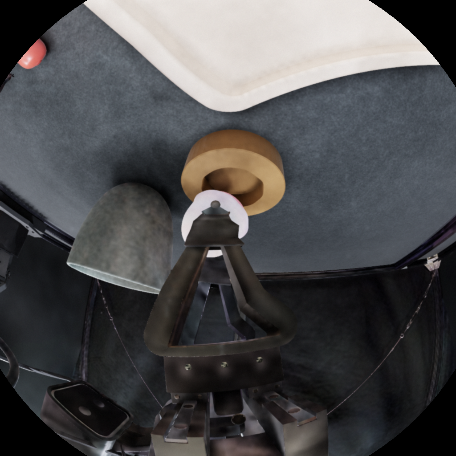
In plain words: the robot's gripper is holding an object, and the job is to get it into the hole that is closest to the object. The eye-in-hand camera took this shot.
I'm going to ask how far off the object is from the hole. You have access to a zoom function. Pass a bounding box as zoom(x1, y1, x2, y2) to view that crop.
zoom(150, 140, 260, 250)
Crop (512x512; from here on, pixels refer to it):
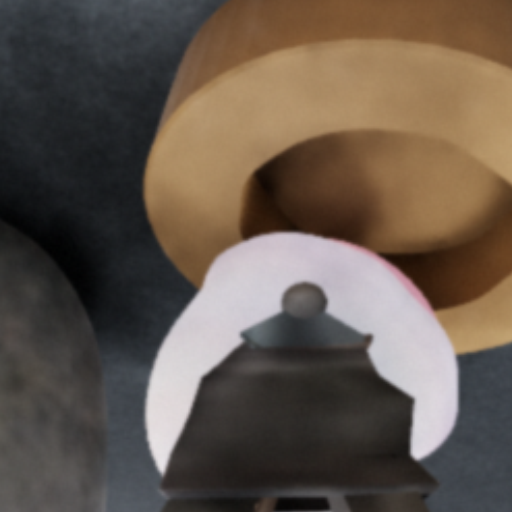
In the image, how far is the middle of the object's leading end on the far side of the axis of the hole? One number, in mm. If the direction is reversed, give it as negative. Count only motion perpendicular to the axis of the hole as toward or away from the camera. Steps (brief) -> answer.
Leading end at [356, 312], hole at [383, 234]
Gap along the axis ≈ 8.1 mm
Pushed straight in, it lands at [360, 274]
Its miss has a component of 42.5 px away from the camera
Scale that way ≈ 3.57 px/mm
Offset = 42.5 / 3.57 = 11.9 mm
So: +11.9
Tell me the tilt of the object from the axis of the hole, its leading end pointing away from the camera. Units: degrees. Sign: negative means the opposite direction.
+8
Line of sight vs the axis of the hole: 51°
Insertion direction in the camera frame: [0.09, -0.89, 0.45]
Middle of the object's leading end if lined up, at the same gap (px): [380, 273]
